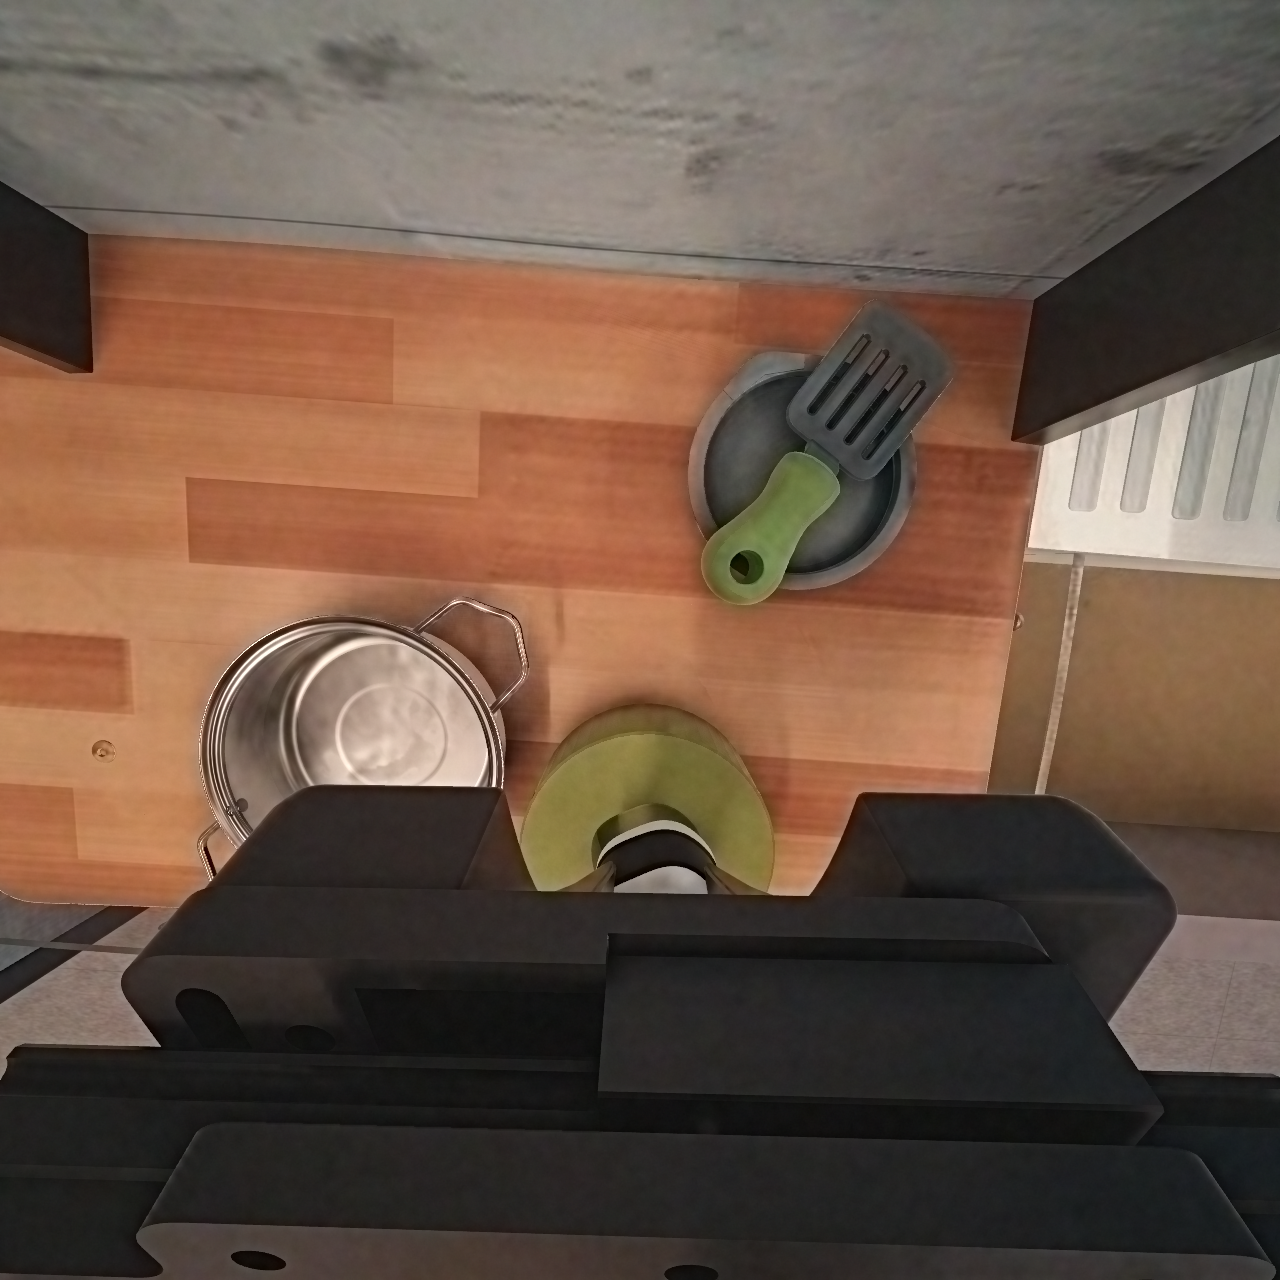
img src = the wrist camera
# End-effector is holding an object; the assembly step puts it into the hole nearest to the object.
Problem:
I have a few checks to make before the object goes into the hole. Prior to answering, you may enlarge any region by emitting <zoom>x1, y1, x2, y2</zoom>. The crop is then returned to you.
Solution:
<zoom>530, 760, 750, 980</zoom>
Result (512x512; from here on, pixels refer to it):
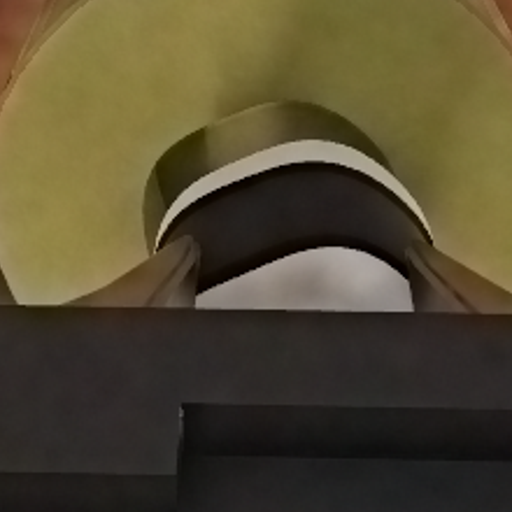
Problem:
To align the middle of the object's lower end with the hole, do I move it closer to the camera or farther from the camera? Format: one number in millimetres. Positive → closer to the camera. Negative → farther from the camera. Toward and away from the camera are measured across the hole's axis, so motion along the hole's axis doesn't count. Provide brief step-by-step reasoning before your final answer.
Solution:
Leading end at [293, 261], hole at [272, 223]
Gap along the axis ≈ 14.2 mm
Pushed straight in, it lands at [290, 204]
Its miss has a component of 18.4 px closer to the camera
Scale that way ≈ 6.79 px/mm
Offset = 18.4 / 6.79 = 2.7 mm
=> -2.7
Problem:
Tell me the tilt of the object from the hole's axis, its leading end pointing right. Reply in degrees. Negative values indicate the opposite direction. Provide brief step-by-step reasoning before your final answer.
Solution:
Leading end at [293, 261]
10 mm back along its center line: [296, 307]
If it were straight, that would be at [296, 308]
The difference has a component of 0.2 px left
At about 8.38 px/mm, that's 0.2 / 8.38 = 0.0 mm
Its tail end leans asin(0.0 / 10) = 0° that way
=> 0
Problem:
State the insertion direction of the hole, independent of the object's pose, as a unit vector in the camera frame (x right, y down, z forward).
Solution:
[0.00, -0.14, 0.99]
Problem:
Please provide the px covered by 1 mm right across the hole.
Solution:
7.2
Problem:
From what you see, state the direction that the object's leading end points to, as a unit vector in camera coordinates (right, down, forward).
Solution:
[0.00, -0.13, 0.99]
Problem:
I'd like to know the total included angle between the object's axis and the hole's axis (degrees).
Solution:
0 degrees
